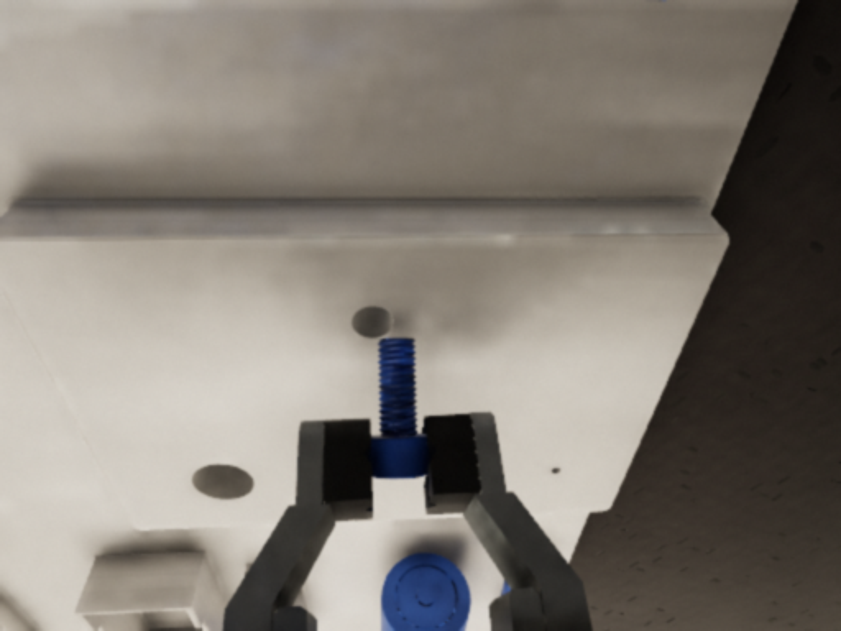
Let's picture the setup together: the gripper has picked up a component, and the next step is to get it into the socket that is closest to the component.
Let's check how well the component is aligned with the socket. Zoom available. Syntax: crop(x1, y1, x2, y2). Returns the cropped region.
crop(270, 280, 490, 500)
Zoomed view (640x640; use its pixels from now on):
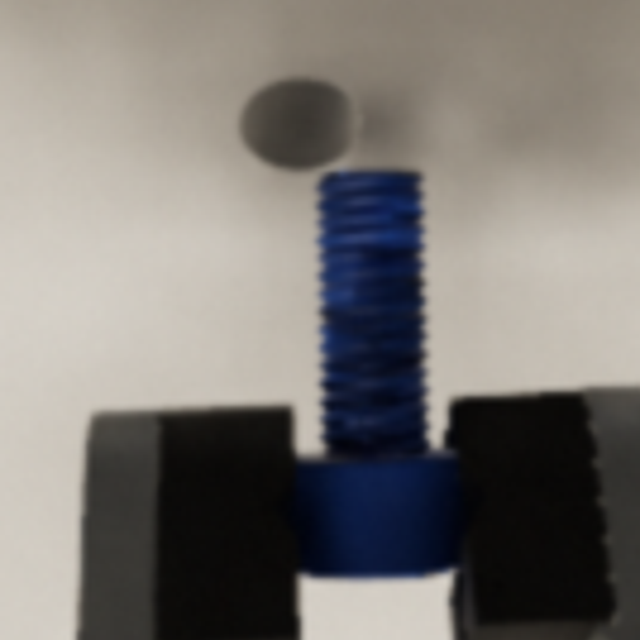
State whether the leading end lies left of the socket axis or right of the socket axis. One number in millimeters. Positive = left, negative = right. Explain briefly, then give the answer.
Leading end at (369, 174), socket at (300, 126)
Gap along the axis ≈ 5.5 mm
Pushed straight in, it lands at (367, 126)
Its miss has a component of 67.3 px right
Scale that way ≈ 13.06 px/mm
Offset = 67.3 / 13.06 = 5.2 mm
=> -5.2
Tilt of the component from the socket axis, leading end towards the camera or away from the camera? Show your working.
If it were straight, the component would be seen about 42° from end-on
It's seen about 84° from end-on
Its tail end leans 84 - 42 = 42° away from the camera, so its leading end points towards the camera
=> Towards
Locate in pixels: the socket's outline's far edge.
(302, 170)
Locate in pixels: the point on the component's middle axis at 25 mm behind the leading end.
(376, 519)
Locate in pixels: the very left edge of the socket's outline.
(240, 127)
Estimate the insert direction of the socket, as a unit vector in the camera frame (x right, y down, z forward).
[-0.06, -0.64, 0.77]
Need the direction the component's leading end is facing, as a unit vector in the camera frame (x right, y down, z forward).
[-0.03, -0.99, 0.14]
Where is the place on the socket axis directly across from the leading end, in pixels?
(300, 174)
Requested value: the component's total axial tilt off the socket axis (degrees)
42 degrees
